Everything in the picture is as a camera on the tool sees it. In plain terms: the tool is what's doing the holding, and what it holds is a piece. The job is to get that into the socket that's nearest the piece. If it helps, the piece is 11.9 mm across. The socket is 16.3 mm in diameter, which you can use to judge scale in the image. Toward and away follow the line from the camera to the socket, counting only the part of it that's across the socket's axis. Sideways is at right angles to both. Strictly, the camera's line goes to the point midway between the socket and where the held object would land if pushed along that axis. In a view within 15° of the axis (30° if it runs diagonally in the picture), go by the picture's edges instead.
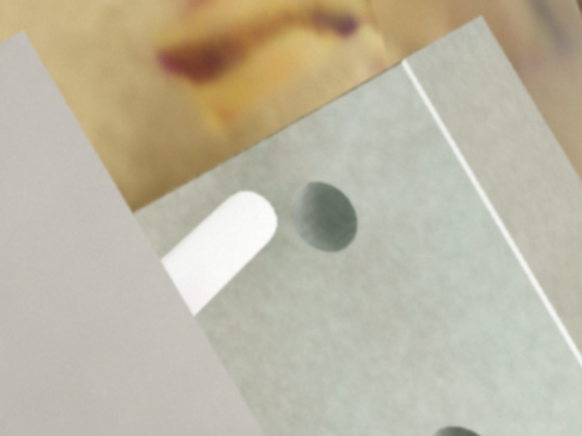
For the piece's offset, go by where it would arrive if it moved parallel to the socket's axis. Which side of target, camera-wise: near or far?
Far.
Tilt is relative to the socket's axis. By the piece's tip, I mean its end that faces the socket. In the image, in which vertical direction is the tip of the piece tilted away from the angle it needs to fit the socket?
Up
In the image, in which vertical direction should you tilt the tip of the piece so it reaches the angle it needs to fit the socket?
Down
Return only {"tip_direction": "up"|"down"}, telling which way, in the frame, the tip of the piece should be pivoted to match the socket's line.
{"tip_direction": "down"}
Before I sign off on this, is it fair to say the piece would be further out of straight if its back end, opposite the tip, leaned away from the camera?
Yes
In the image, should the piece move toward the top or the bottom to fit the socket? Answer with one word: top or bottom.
bottom
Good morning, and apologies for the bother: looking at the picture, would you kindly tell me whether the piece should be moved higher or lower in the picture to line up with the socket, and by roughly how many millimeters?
Lower, by 8.9 mm
